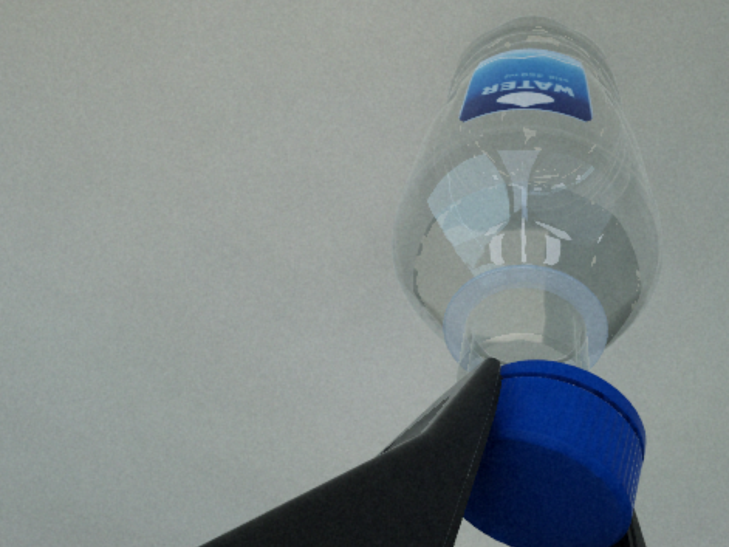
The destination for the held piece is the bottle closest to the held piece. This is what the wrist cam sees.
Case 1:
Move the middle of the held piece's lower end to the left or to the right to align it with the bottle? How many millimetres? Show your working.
Leading end at [555, 429], bottle at [523, 383]
Gap along the axis ≈ 9.6 mm
Pushed straight on, it lands at [555, 387]
Its miss has a component of 31.2 px to the right
Scale that way ≈ 5.59 px/mm
Offset = 31.2 / 5.59 = 5.6 mm
So: Left, 5.6 mm

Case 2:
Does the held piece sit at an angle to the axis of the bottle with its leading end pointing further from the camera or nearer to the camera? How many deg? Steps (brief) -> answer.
If it were straight, the held piece would be seen about 52° from end-on
It's seen about 49° from end-on
Its back end leans 52 - 49 = 3° nearer to the camera, so its leading end points further from the camera
So: Further, 3 deg

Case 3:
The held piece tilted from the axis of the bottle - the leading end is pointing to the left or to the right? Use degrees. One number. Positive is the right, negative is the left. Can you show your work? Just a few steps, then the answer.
Leading end at [555, 429]
10 mm back along its center line: [539, 476]
If it were straight, that would be at [556, 480]
The difference has a component of 17.1 px to the left
At about 6.52 px/mm, that's 17.1 / 6.52 = 2.6 mm
Its back end leans asin(2.6 / 10) = 15° that way, so its leading end points to the right
So: +15

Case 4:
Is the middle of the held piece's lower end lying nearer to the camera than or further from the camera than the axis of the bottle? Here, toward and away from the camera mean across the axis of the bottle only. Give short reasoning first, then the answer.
Leading end at [555, 429], bottle at [523, 383]
Gap along the axis ≈ 9.6 mm
Pushed straight on, it lands at [555, 387]
Its miss has a component of 3.3 px further from the camera
Scale that way ≈ 3.82 px/mm
Offset = 3.3 / 3.82 = 0.9 mm
So: Further
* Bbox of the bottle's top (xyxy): [457, 332, 591, 425]
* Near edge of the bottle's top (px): [523, 332]
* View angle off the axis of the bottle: 47 deg
